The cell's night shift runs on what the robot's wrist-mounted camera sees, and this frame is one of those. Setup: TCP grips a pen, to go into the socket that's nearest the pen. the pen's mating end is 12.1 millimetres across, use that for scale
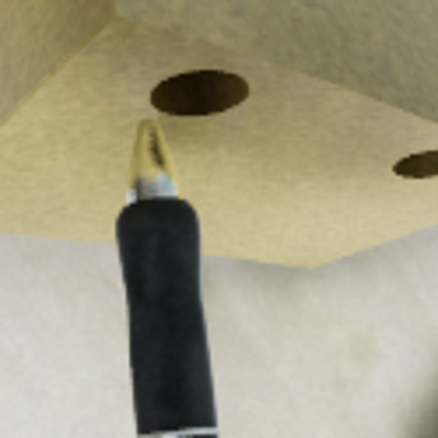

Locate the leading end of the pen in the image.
(147, 121)
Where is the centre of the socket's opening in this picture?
(199, 94)
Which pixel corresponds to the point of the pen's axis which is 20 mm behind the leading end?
(159, 248)
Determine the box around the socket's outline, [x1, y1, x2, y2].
[149, 70, 249, 116]
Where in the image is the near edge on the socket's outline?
(198, 70)
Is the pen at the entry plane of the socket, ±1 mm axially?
yes
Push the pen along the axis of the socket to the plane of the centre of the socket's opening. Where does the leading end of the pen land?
(147, 120)
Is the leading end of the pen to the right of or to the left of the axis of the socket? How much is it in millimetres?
left, 8 mm
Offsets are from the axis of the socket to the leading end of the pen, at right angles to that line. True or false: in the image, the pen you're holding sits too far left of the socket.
True
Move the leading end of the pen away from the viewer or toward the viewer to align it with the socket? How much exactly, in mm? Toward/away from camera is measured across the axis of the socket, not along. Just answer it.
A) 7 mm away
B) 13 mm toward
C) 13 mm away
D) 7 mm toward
D
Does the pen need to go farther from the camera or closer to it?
Closer to the camera, by 7 mm.
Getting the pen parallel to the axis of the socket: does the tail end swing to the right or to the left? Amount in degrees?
0°
